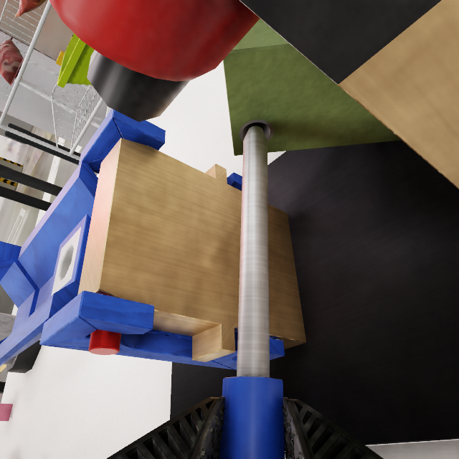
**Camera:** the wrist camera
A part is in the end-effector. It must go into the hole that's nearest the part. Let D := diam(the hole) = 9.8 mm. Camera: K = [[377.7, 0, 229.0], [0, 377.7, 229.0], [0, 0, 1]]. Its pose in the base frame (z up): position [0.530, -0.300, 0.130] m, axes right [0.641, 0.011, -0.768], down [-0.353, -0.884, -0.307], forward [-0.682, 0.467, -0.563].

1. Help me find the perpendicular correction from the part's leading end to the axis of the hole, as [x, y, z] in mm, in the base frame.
[-2.4, -0.2, -3.0]
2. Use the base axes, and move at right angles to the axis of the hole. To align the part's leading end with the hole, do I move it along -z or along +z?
-z
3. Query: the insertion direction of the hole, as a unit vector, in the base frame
[-0.08, 1.00, 0.00]
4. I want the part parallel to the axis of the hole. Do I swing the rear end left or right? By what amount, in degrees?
Right, 5°
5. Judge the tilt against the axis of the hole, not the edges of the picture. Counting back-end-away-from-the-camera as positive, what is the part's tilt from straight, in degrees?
3 degrees
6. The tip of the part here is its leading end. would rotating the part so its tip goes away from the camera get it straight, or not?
yes
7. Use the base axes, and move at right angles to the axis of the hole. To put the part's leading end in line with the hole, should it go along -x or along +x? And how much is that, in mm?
-x, 2.4 mm
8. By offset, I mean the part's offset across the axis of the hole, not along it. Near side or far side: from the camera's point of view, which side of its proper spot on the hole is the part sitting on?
Near side
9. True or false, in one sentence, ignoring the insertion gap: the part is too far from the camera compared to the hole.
False, it is not too far from the camera.
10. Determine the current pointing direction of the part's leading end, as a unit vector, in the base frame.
[0.02, 1.00, -0.02]
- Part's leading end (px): (255, 130)
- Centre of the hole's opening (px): (256, 133)
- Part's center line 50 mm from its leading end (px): (254, 267)
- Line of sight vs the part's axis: 47°
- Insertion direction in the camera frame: [-0.04, -0.85, 0.52]
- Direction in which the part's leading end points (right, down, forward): [0.04, -0.88, 0.47]
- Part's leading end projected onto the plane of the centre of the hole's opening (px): (254, 124)
